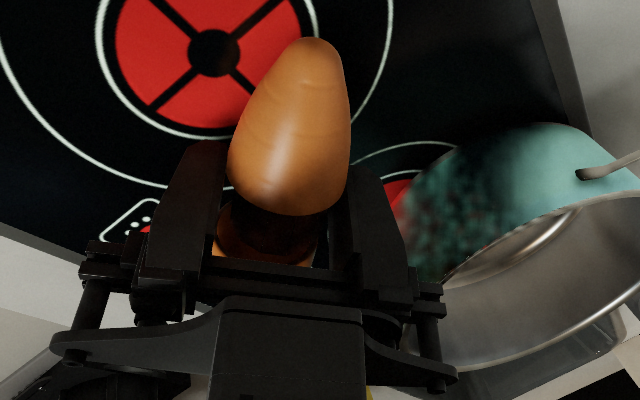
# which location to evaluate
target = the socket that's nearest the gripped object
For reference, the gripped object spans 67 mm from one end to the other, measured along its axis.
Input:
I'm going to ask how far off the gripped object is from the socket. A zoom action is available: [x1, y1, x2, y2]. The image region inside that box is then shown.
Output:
[70, 10, 410, 350]
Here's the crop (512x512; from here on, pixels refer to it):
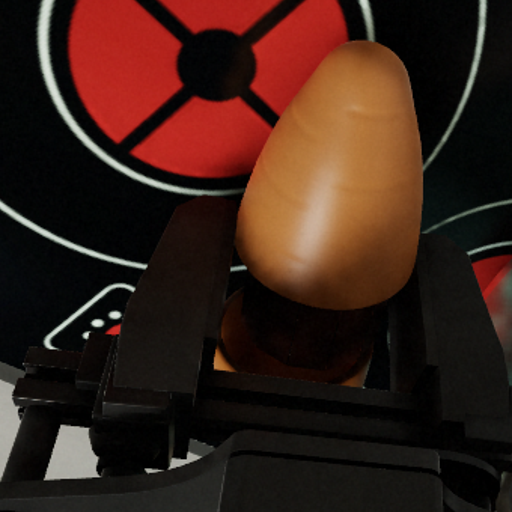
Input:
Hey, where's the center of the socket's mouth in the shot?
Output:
[294, 329]
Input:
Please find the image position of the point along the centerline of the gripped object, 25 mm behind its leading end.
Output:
[329, 235]
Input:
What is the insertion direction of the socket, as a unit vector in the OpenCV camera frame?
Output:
[-0.14, 0.72, 0.68]
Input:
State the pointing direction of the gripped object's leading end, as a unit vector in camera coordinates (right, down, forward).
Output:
[-0.23, 0.70, 0.67]
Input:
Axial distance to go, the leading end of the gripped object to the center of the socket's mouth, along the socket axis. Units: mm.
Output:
2.8 mm
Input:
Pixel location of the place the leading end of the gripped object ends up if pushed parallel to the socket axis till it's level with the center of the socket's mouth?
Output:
[308, 325]
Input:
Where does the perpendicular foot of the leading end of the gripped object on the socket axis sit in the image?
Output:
[295, 321]
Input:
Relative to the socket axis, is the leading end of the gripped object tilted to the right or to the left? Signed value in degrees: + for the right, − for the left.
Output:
-5
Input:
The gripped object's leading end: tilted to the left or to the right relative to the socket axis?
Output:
Left
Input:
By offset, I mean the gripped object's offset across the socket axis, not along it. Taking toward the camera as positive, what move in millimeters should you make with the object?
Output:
1.8 mm
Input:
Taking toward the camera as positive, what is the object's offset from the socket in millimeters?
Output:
-1.8 mm
